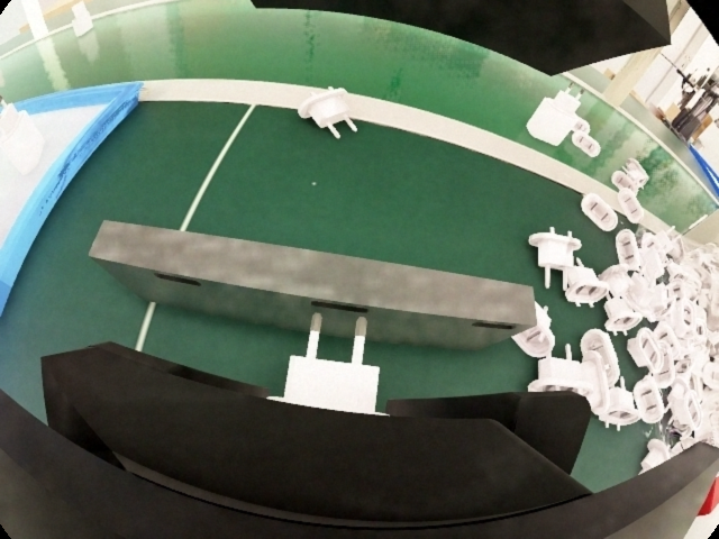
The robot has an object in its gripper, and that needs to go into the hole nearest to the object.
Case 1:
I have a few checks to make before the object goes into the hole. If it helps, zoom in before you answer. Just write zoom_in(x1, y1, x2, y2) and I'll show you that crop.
zoom_in(250, 240, 430, 420)
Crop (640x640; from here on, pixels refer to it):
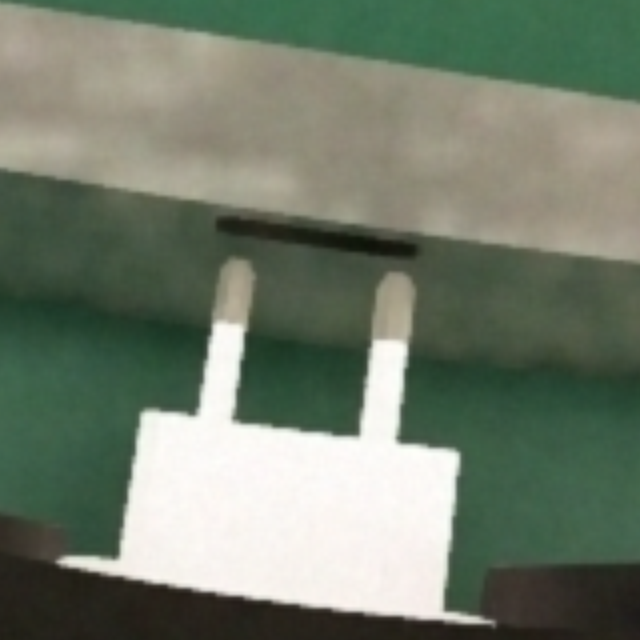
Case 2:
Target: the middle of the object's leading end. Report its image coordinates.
(317, 267)
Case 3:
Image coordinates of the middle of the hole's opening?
(317, 238)
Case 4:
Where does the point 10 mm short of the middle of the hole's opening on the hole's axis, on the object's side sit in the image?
(306, 328)
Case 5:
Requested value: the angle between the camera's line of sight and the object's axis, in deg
79°
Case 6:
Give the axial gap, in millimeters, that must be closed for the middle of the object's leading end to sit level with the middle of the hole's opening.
3.3 mm
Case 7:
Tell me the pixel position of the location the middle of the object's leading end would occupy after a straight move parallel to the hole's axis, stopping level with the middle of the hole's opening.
(320, 238)
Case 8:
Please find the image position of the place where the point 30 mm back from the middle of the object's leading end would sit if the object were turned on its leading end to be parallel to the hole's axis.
(283, 549)
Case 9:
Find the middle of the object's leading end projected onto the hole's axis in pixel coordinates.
(313, 267)
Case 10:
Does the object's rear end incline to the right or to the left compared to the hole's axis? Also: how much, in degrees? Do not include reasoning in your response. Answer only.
left, 1°
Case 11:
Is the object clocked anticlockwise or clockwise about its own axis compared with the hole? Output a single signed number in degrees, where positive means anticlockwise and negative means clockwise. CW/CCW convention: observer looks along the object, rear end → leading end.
19
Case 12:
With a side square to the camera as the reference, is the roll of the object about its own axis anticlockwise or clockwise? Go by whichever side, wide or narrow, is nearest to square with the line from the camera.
anticlockwise
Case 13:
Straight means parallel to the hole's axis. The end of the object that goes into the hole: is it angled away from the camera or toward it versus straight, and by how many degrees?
Toward the camera, 6°
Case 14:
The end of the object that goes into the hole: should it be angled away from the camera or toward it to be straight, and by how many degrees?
Away from the camera, 6°
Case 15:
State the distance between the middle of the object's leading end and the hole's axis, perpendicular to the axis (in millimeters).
0.4 mm
